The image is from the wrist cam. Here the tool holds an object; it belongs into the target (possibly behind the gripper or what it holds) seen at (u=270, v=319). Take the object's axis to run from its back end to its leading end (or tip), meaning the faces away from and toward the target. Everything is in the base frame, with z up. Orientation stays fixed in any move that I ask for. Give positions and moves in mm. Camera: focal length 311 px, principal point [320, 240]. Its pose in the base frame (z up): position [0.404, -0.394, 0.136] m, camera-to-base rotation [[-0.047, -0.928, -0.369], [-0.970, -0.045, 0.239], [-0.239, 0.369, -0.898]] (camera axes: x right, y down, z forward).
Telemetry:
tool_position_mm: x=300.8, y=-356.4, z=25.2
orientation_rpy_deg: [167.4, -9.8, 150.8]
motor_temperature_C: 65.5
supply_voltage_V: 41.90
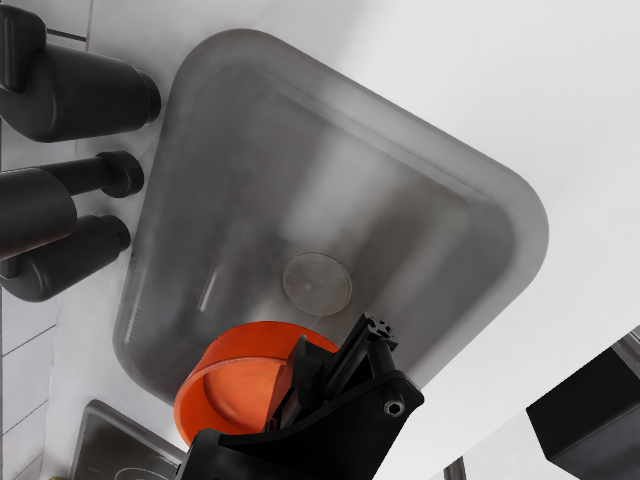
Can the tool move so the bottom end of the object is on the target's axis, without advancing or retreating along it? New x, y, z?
x=336.4, y=-353.5, z=25.2
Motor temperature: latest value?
65.5 C
